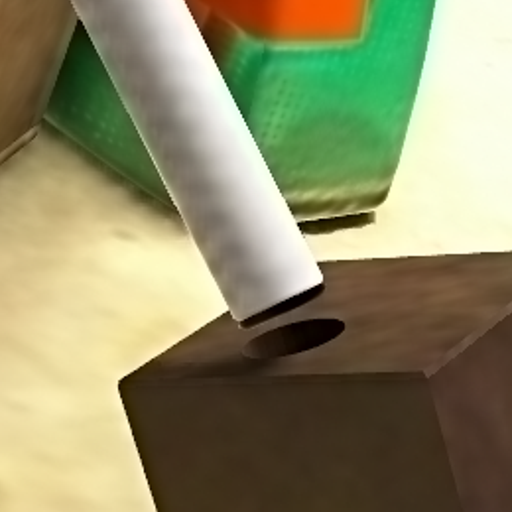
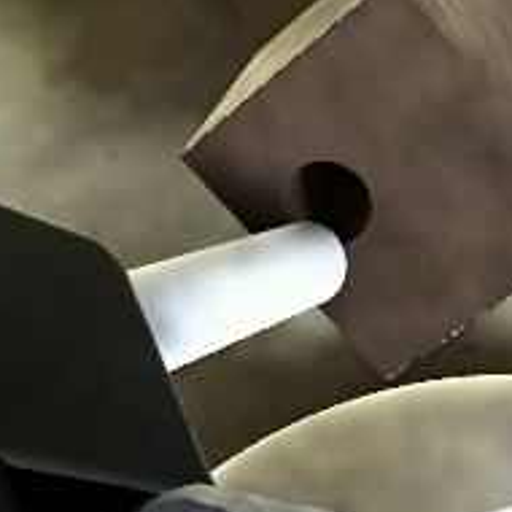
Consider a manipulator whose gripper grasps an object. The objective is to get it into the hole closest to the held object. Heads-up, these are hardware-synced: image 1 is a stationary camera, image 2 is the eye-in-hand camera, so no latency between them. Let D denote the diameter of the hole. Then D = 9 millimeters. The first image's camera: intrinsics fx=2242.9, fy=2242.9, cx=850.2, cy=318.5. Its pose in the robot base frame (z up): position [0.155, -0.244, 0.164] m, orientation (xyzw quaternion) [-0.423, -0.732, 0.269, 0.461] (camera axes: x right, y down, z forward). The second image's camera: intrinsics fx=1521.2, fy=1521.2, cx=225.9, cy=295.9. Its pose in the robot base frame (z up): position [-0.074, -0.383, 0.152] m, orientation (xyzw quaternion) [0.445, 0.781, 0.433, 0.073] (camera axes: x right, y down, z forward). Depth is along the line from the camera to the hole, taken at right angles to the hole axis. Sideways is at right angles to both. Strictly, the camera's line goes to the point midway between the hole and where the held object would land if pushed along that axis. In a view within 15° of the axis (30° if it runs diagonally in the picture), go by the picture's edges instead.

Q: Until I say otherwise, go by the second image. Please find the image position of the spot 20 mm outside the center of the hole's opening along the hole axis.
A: [281, 294]
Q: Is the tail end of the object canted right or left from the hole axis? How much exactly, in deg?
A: 14° left
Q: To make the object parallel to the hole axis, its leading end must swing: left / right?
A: left
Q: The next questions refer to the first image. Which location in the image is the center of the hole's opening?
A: [293, 338]
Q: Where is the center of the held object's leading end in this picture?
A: [286, 312]
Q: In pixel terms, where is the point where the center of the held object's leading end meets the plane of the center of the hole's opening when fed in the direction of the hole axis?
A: [297, 353]
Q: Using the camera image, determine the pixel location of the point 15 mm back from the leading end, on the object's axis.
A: [204, 152]
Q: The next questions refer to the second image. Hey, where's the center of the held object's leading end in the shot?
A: [311, 261]
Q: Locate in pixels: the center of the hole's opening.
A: [326, 204]
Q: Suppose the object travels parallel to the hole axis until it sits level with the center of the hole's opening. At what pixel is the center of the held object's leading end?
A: [318, 245]
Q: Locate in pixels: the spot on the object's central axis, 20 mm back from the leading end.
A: [233, 290]
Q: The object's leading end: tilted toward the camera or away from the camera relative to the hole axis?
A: away
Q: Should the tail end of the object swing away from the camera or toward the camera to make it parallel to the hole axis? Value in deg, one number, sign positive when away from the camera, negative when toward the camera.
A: 13
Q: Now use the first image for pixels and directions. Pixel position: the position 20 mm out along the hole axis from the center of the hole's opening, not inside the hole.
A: [231, 119]
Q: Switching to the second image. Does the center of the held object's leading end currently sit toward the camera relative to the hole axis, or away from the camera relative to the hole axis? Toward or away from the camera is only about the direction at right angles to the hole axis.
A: away
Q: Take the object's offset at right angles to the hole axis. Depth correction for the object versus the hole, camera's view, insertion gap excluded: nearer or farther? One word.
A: nearer
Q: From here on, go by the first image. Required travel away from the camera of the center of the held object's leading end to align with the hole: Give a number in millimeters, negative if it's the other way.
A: 4.6
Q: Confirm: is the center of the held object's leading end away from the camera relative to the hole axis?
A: no
